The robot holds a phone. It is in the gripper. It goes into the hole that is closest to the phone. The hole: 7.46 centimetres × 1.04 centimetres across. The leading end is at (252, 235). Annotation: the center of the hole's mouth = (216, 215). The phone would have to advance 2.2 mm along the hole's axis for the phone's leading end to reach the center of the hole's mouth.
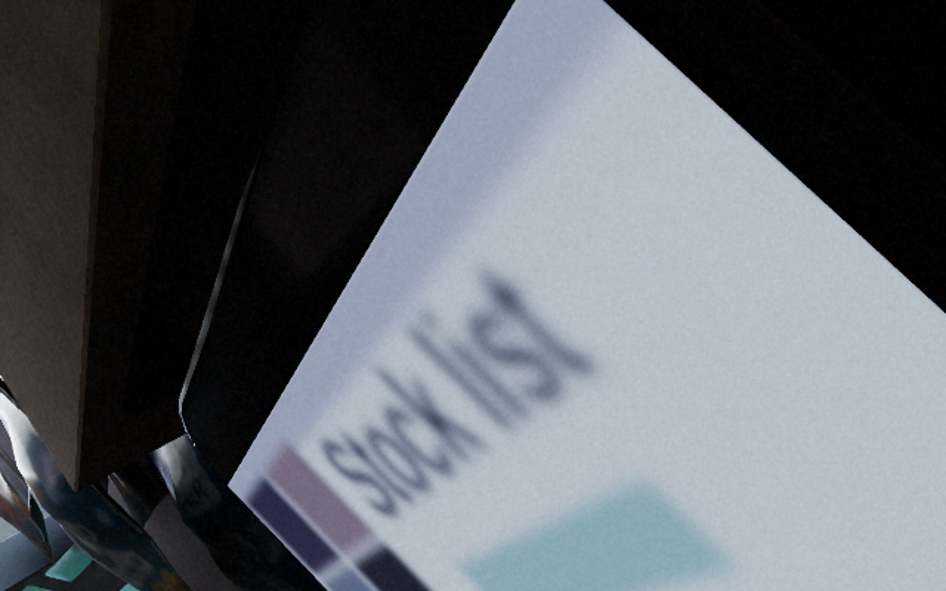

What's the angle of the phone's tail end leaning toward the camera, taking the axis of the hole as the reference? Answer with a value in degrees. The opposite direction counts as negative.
-4
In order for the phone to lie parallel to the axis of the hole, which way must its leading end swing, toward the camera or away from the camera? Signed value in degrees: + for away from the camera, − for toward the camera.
4
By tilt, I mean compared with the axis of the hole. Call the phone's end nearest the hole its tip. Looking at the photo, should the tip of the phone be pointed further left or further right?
It should be pointed further right.
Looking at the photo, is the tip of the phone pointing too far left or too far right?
It's pointing too far left.
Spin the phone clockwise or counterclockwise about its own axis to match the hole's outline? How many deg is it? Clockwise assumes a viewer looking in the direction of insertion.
1° clockwise
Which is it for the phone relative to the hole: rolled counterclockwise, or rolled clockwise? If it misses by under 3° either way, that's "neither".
neither
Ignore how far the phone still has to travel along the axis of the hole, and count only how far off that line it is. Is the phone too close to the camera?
No.
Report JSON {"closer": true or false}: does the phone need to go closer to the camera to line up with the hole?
{"closer": true}
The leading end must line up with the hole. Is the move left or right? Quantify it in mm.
1.4 mm left
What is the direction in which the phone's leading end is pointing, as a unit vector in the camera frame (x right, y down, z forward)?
[-0.71, -0.70, 0.06]
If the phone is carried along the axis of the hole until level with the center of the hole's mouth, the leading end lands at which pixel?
(239, 218)
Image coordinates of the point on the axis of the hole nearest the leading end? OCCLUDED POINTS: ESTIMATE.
(230, 234)
